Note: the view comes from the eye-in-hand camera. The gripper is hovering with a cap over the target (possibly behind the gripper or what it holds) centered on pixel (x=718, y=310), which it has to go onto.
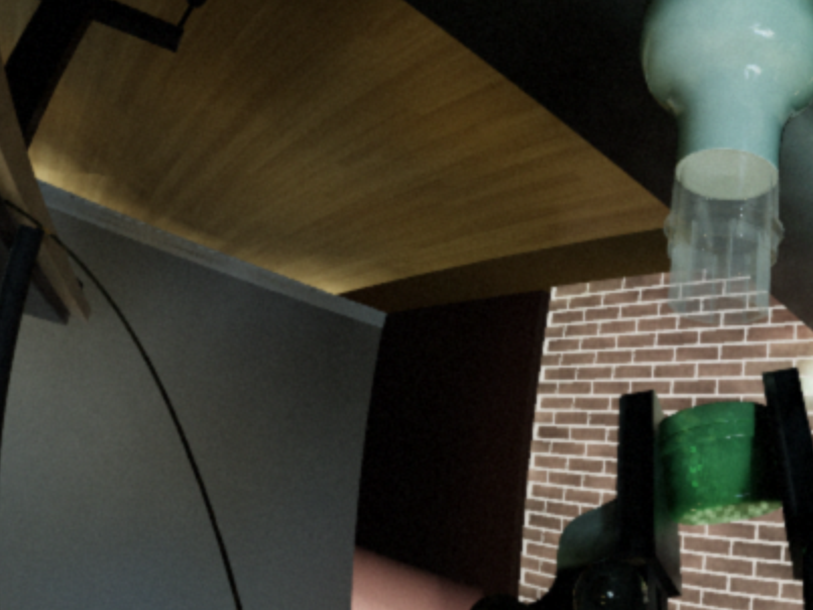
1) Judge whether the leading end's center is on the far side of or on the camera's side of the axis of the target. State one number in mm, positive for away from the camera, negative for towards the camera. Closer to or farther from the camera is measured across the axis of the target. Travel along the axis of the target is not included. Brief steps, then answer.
Leading end at [714, 422], target at [718, 310]
Gap along the axis ≈ 21.8 mm
Pushed straight on, it lands at [720, 322]
Its miss has a component of 11.6 px away from the camera
Scale that way ≈ 1.37 px/mm
Offset = 11.6 / 1.37 = 8.5 mm
Final answer: 8.5
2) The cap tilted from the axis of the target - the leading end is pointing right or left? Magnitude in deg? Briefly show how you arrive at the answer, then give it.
Leading end at [714, 422]
10 mm back along its center line: [721, 467]
If it were straight, that would be at [712, 469]
The difference has a component of 9.4 px right
At about 4.84 px/mm, that's 9.4 / 4.84 = 1.9 mm
Its rear end leans asin(1.9 / 10) = 11° that way, so its leading end points left
Final answer: Left, 11°
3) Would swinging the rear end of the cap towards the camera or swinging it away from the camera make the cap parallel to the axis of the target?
Away
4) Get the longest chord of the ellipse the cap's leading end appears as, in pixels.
119 px
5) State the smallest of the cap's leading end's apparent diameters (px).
37 px
